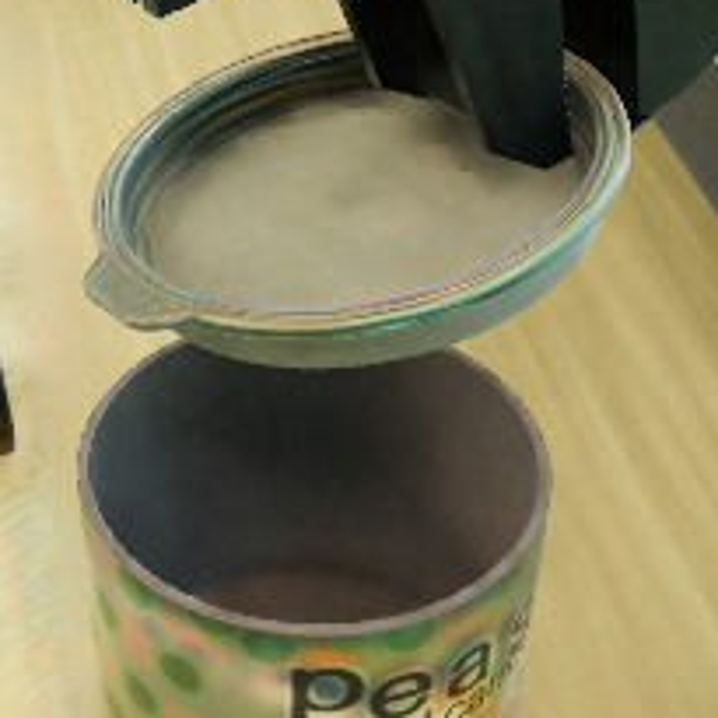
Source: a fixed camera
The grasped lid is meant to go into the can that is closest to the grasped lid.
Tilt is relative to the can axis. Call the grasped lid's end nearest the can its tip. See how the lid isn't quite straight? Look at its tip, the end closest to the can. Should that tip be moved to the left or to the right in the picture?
Left
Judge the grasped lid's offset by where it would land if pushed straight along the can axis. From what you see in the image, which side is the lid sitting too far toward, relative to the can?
The right
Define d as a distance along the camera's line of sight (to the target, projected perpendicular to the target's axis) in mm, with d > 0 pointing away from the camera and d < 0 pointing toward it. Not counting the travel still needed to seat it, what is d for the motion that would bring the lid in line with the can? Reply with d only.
-7.8
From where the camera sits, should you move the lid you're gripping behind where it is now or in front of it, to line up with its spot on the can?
In front
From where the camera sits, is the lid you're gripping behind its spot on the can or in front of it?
Behind
